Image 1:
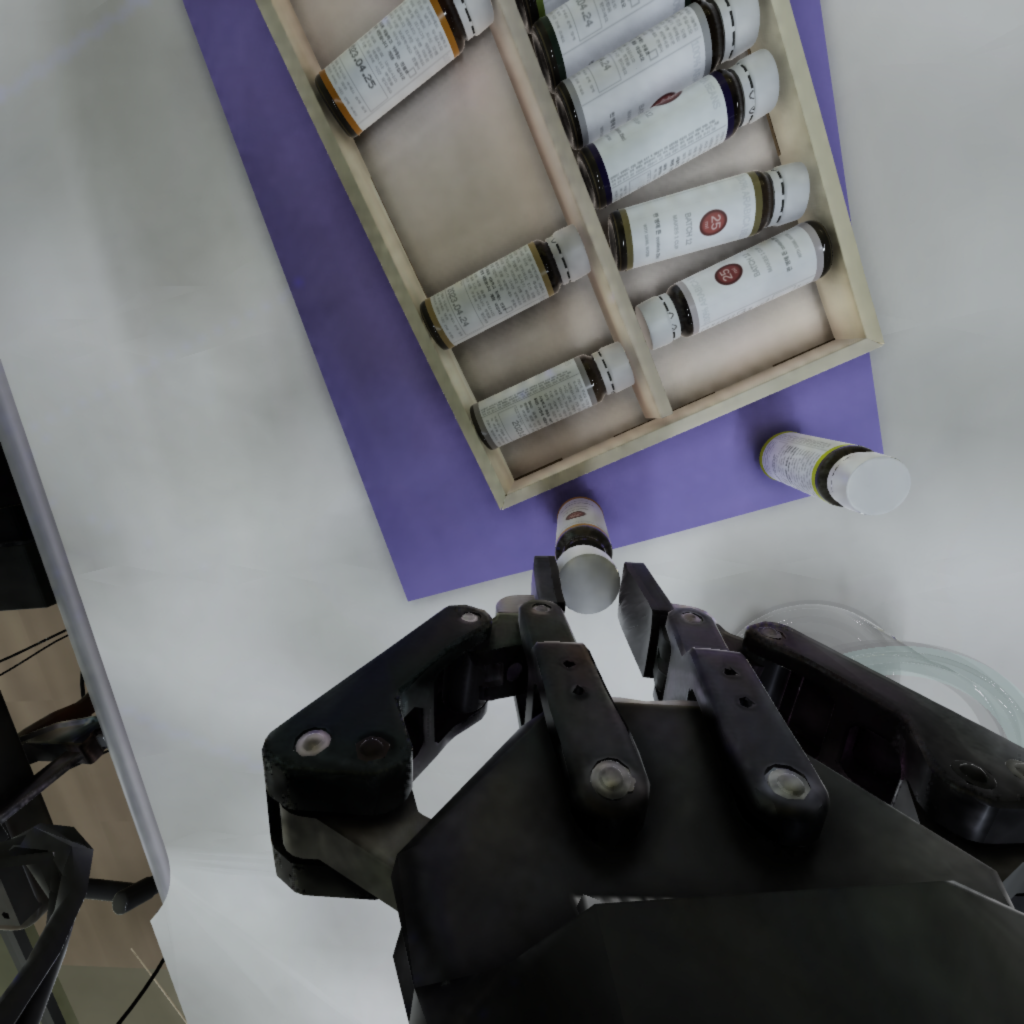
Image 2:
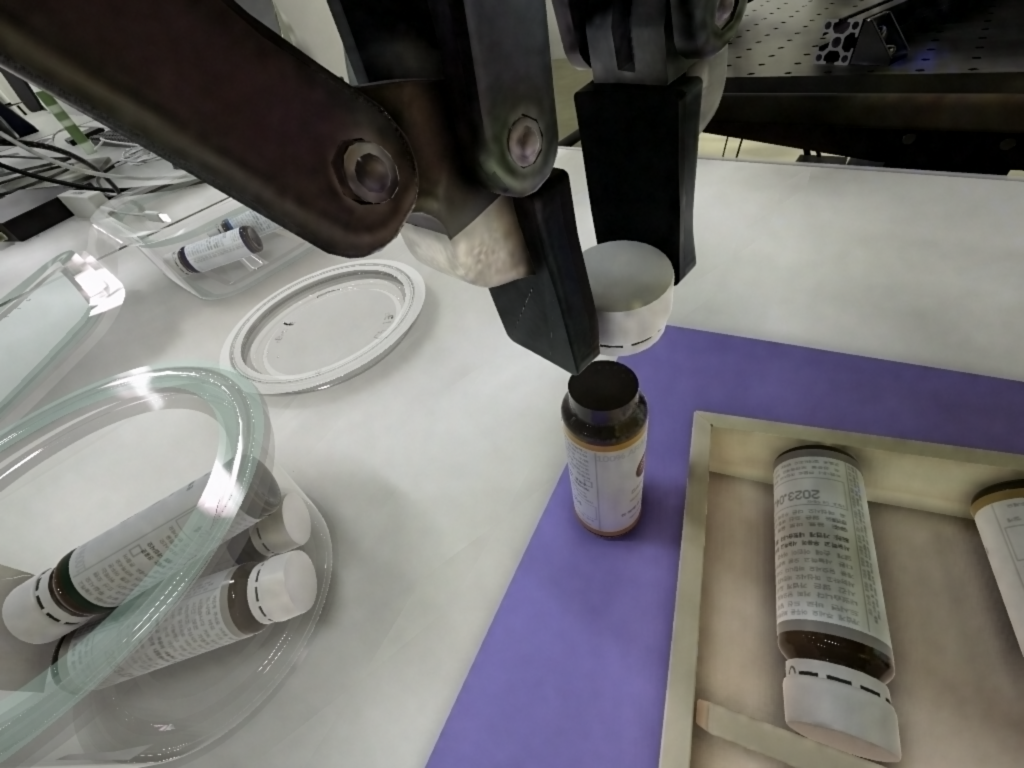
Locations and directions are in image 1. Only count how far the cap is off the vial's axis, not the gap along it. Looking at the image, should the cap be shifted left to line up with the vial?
No
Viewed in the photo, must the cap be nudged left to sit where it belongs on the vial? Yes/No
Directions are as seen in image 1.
No
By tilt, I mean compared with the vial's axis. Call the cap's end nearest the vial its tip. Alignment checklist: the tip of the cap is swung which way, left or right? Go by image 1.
left
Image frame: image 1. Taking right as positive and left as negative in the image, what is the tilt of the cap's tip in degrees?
-6.8°
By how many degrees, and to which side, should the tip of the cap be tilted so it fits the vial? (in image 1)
6.8° to the right
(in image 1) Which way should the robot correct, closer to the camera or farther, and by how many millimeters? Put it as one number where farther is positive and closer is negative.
+3.8 mm
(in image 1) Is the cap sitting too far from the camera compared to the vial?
No
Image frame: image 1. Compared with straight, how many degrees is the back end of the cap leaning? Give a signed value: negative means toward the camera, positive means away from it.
-4.1°
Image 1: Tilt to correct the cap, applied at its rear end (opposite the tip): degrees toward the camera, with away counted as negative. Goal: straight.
-4.1°
